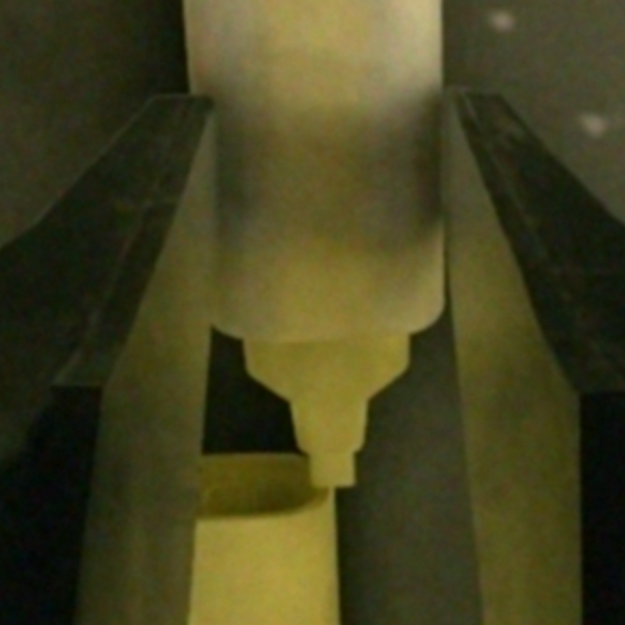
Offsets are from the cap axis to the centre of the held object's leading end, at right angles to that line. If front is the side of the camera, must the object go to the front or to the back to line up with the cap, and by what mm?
To the back, 3.7 mm.

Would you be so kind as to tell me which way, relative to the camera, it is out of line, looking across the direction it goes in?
Toward the camera

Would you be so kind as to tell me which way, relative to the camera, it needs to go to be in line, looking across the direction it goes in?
Away from the camera

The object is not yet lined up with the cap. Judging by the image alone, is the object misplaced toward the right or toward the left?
Toward the right

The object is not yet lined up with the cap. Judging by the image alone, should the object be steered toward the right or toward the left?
Toward the left

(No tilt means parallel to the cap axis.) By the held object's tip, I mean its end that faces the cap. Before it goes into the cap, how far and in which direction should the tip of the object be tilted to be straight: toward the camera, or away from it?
12.8° toward the camera

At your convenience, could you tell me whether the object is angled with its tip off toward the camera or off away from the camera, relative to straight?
Away
